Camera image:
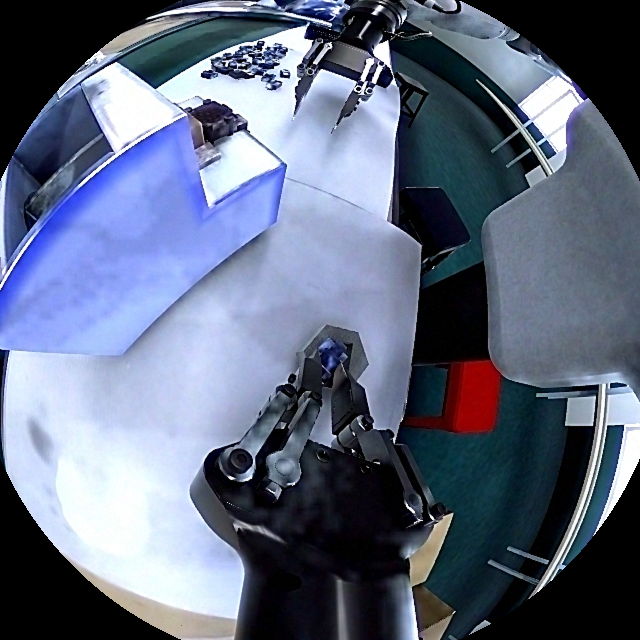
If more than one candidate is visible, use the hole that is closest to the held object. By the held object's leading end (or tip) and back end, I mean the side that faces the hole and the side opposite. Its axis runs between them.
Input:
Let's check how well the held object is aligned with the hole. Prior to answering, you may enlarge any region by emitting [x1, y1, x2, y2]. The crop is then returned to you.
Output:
[270, 310, 380, 420]
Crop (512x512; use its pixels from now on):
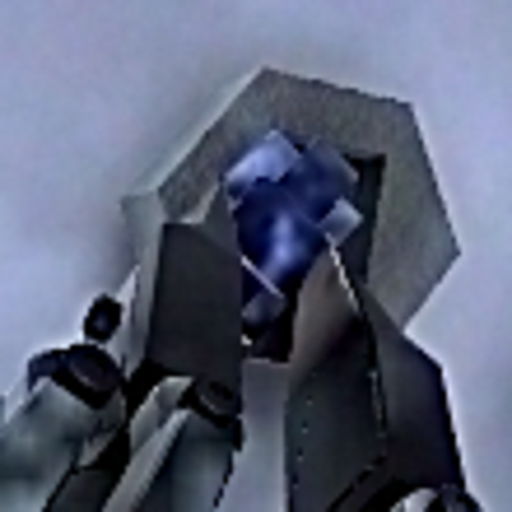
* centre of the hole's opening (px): (317, 224)
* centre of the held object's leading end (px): (245, 238)
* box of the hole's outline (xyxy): [244, 128, 386, 317]
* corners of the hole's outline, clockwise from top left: (274, 128), (386, 155), (360, 317), (244, 296)
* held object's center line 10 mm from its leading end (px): (268, 236)
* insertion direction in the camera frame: [-0.31, 0.19, 0.93]
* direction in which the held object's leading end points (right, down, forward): [-0.32, 0.20, 0.93]
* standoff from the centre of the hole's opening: 0 mm
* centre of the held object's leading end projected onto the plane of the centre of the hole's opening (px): (244, 238)
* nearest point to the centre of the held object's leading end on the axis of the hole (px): (318, 224)

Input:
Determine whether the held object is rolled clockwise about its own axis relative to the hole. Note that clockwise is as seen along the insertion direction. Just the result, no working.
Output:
yes

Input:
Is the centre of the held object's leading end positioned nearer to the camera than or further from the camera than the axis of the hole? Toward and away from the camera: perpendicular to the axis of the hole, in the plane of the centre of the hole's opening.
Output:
nearer

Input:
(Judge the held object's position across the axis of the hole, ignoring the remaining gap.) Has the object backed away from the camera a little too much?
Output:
No

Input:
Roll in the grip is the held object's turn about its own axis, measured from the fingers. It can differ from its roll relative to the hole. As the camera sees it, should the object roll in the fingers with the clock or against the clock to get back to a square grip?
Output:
against the clock
